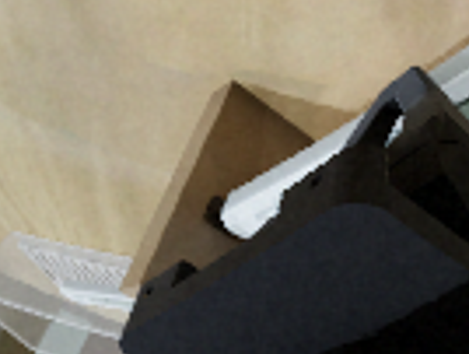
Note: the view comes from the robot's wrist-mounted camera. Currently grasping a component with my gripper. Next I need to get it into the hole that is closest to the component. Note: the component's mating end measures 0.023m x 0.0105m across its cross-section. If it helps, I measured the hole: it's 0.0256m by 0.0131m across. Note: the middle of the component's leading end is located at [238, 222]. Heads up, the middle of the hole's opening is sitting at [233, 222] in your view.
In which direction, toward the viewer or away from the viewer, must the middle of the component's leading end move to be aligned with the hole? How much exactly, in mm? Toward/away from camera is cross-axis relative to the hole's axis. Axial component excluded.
Away, 2 mm
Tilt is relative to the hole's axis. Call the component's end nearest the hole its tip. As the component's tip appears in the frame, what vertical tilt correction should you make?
Tip tilted up
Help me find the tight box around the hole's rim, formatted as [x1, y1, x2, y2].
[204, 196, 261, 249]
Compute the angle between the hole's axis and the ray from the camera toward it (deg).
35.7°
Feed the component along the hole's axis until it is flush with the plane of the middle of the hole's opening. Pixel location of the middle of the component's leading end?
[229, 226]
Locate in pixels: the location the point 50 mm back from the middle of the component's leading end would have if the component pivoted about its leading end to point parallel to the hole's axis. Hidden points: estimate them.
[320, 190]
